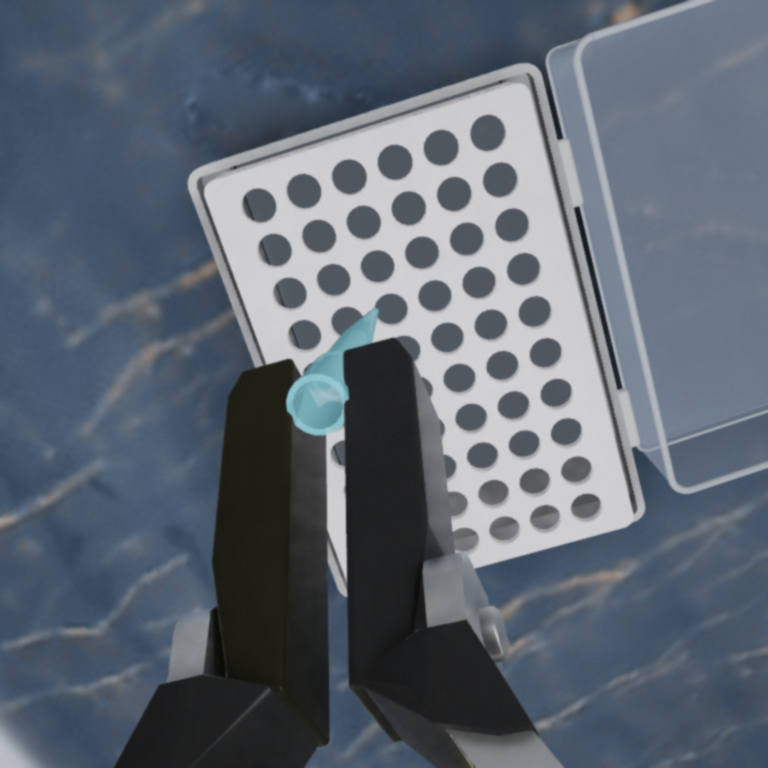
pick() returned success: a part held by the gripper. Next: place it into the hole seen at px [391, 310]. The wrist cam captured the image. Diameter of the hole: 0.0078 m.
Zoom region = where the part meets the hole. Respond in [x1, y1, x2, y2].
[310, 230, 450, 370]
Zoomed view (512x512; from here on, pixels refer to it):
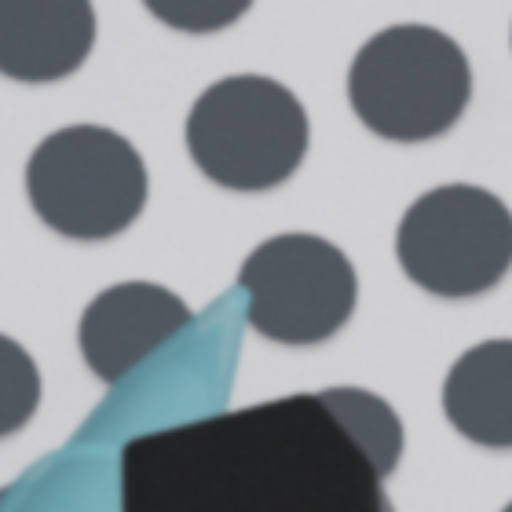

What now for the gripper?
Swing the part's back end 7° to the right and 3° toward the bottom of the picture, pivoting on its leading end. Shift the part 3.7 mm to the right and 2.8 mm toward the bottom of the picture. Then guide it straight in.

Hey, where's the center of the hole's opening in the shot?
[296, 293]

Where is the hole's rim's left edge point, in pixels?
[235, 293]

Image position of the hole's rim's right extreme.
[358, 293]

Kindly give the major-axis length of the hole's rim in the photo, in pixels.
122 px

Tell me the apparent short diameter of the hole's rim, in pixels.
118 px

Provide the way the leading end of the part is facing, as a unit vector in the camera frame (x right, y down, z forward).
[0.11, -0.27, 0.96]

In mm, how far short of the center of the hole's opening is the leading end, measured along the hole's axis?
Unclear when looking along the axis: roughly 0 to 18 mm. A look from the side would settle it.

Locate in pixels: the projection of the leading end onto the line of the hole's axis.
[299, 342]

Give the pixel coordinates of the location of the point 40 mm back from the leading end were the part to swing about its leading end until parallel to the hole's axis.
[234, 504]

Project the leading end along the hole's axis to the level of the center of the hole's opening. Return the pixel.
[238, 250]
